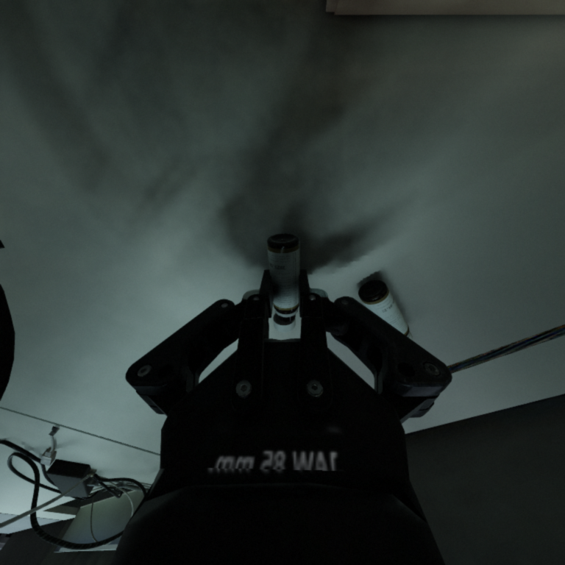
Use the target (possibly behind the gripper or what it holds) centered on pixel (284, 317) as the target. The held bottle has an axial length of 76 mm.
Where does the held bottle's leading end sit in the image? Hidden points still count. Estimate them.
(286, 315)

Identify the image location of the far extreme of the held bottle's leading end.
(286, 310)

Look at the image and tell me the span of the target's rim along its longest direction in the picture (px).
19

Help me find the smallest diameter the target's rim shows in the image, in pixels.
13

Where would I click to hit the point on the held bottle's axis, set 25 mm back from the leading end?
(285, 294)

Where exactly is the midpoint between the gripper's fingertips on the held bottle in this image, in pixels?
(285, 278)

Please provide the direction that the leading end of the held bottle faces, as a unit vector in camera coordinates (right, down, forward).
[0.05, 0.83, 0.55]

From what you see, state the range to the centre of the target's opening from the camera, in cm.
18.0 cm

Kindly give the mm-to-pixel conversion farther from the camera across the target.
0.7

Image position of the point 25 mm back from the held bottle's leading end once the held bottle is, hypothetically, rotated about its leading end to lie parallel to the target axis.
(285, 294)

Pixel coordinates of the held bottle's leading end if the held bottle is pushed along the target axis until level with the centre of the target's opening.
(287, 318)

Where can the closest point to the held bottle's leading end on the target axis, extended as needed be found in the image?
(284, 314)

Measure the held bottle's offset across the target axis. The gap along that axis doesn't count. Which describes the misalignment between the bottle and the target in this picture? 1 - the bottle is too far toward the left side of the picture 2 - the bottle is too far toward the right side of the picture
2

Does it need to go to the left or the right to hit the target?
left

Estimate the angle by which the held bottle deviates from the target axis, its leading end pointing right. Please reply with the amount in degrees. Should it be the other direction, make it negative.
0
